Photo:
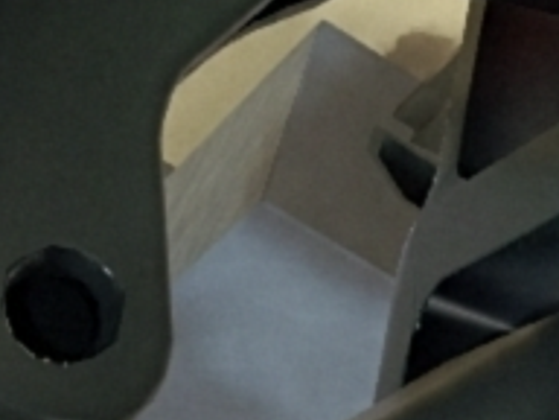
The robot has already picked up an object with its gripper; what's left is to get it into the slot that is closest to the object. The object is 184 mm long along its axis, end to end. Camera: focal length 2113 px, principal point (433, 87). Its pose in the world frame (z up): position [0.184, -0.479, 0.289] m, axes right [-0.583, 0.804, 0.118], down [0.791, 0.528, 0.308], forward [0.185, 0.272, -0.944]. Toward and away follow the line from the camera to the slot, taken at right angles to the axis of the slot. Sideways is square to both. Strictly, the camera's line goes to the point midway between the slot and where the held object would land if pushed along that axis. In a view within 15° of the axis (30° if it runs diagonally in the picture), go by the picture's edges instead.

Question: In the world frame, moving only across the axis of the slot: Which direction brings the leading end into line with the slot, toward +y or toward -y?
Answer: +y
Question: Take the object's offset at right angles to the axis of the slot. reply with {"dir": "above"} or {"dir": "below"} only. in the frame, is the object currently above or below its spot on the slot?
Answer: {"dir": "above"}
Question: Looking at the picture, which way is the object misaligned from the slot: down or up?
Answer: Up
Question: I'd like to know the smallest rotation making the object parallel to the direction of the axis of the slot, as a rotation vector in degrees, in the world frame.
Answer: [-2, -9, -3]
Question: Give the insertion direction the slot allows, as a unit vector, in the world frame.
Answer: [0.85, 0.00, -0.52]
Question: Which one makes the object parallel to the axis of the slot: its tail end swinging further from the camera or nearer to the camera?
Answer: further
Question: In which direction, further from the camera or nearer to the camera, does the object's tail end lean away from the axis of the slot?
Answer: nearer
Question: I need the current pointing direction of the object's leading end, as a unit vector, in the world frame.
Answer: [0.76, 0.06, -0.65]
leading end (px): (422, 139)
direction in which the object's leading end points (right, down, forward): [-0.47, 0.43, 0.77]
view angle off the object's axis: 38.7 deg
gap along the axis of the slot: 2.3 mm
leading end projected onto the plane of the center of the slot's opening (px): (411, 149)
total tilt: 9.5 deg
